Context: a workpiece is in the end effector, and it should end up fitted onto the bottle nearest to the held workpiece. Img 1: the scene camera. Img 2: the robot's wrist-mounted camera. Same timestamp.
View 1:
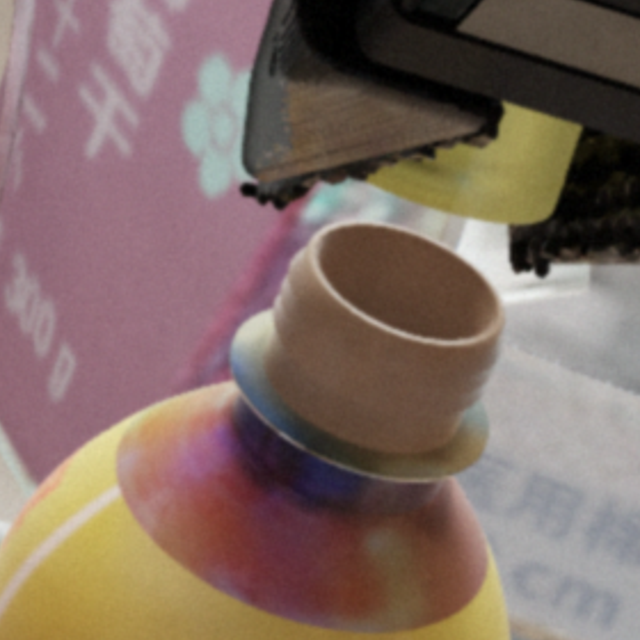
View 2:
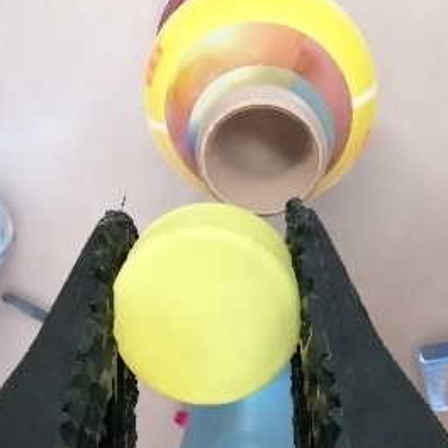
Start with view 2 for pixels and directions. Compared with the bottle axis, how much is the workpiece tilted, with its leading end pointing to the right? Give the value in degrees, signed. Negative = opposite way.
-0.1
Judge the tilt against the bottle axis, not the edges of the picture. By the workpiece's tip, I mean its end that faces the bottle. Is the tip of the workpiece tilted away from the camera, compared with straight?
Yes
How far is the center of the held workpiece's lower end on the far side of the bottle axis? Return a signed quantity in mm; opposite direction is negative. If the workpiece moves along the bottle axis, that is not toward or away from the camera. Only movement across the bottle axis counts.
+15.6
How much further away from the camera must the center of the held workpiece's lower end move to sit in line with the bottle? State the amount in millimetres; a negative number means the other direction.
-15.6
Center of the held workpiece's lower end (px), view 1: (422,165)
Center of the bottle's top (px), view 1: (406,283)
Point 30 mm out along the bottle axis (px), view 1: (497,73)
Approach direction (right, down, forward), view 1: [-0.32, 0.79, 0.52]
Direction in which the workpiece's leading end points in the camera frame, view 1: [-0.32, 0.89, 0.32]
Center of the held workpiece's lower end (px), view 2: (210,287)
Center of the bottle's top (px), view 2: (261,160)
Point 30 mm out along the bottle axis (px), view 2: (261,225)
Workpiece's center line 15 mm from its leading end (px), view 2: (204,319)
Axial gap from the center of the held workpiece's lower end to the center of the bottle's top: 24.3 mm
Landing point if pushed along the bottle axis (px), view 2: (219,227)
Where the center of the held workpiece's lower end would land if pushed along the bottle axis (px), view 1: (348,338)
